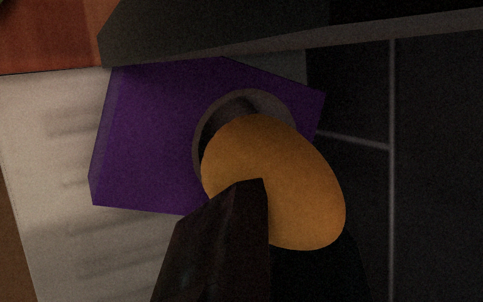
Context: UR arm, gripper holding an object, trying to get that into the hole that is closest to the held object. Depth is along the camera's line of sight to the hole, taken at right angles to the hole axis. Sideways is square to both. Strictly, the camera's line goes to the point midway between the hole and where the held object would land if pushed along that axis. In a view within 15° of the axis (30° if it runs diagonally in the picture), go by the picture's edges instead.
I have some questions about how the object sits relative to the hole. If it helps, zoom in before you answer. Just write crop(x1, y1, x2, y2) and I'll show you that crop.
crop(90, 0, 370, 280)
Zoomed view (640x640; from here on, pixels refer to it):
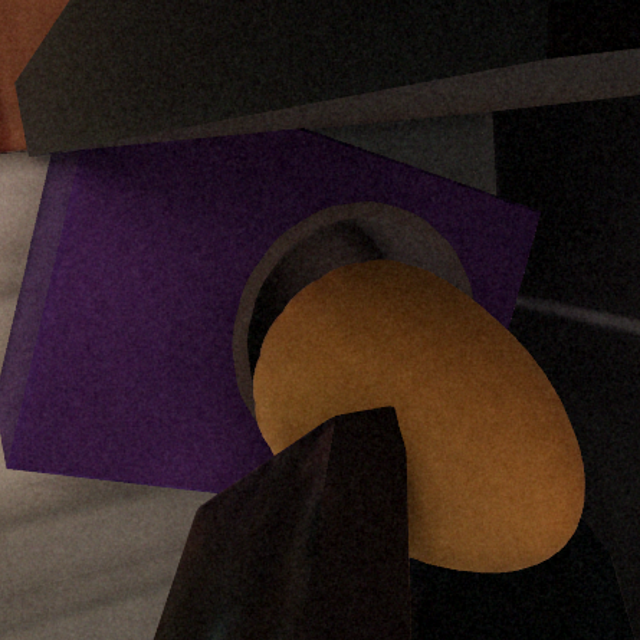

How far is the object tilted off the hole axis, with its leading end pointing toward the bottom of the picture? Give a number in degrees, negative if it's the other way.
-6

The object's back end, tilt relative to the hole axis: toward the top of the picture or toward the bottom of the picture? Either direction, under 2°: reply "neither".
down

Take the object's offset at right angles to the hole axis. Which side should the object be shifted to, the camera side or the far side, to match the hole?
The far side, 2.1 mm.

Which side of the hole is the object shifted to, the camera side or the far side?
The camera side, 2.1 mm.

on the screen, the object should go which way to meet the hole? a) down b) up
b

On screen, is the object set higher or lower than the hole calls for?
lower

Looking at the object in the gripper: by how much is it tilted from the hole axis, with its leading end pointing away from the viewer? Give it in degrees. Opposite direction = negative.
1

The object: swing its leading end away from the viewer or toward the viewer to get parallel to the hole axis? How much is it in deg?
toward, 1°
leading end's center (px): (369, 378)
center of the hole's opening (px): (362, 338)
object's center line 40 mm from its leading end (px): (539, 513)
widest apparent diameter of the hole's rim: 239 px
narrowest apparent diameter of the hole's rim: 210 px
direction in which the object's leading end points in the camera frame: [-0.36, -0.27, 0.89]
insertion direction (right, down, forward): [-0.42, -0.19, 0.89]
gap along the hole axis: 10.4 mm
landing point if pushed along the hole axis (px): (337, 362)
